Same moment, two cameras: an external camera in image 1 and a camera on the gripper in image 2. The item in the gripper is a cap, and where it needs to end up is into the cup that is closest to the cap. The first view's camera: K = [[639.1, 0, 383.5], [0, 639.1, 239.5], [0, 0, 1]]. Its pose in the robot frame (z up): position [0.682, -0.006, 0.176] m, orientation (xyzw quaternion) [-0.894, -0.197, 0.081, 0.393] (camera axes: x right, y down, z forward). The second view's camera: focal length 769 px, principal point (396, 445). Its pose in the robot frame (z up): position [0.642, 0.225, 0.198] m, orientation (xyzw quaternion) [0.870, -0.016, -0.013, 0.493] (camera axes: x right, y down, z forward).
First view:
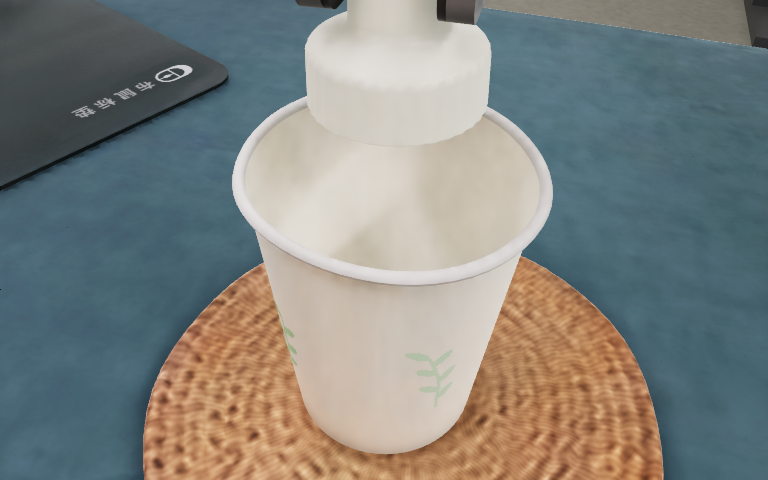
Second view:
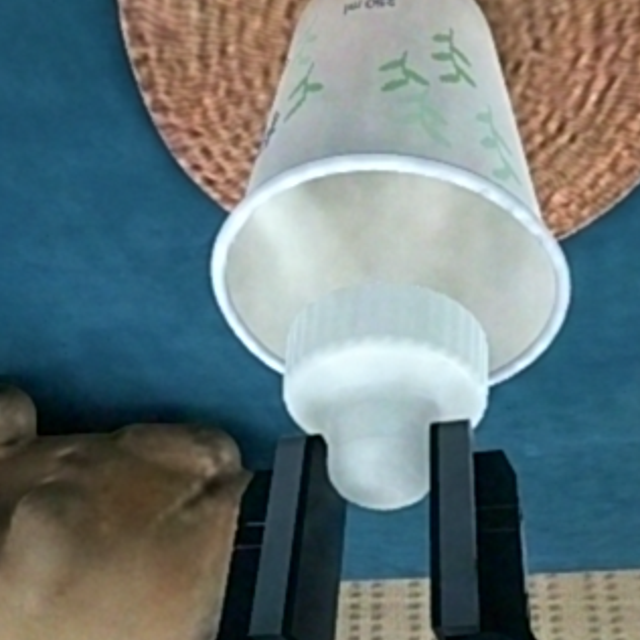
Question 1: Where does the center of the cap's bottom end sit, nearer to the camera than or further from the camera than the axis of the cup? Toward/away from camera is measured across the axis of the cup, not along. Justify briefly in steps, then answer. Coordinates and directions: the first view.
The first view: leading end at (397, 98), cup at (395, 161)
The second view: leading end at (387, 350), cup at (394, 304)
Let g be the gap along the axis, d the offset away from the first view's camera, and s the offset to the right in the first view
s ≈ 0.1 mm
In the first view it looks 13.6 mm out along the axis: 0.81 g + 0.58 d = 13.6
In the second view it looks 8.9 mm out along the axis: 0.75 g - 0.59 d - 0.29 s = 8.9
Solving: g = 14.5 mm, d = 3.3 mm
Final answer: further
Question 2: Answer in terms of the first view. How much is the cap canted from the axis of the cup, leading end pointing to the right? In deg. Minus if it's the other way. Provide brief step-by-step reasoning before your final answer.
Leading end at (397, 98)
10 mm back along its center line: (397, 55)
If it were straight, that would be at (398, 55)
The difference has a component of 0.6 px to the left
At about 4.86 px/mm, that's 0.6 / 4.86 = 0.1 mm
Its rear end leans asin(0.1 / 10) = 1° that way, so its leading end points to the right
Final answer: +1
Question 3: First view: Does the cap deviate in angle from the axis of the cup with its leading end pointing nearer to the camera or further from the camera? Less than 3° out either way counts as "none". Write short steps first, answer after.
If it were straight, the cap would be seen about 60° from end-on
It's seen about 61° from end-on
Its rear end leans 61 - 60 = 1° further from the camera, so its leading end points nearer to the camera
Final answer: none
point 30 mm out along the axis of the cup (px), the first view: (398, 36)
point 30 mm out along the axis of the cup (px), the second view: (393, 426)
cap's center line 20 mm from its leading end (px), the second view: (383, 437)
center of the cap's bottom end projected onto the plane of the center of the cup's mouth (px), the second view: (388, 294)
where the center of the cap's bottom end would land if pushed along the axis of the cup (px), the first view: (395, 153)
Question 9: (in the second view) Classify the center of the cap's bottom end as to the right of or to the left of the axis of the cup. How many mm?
1.3 mm left
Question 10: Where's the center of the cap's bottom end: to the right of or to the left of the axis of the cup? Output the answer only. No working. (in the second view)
left
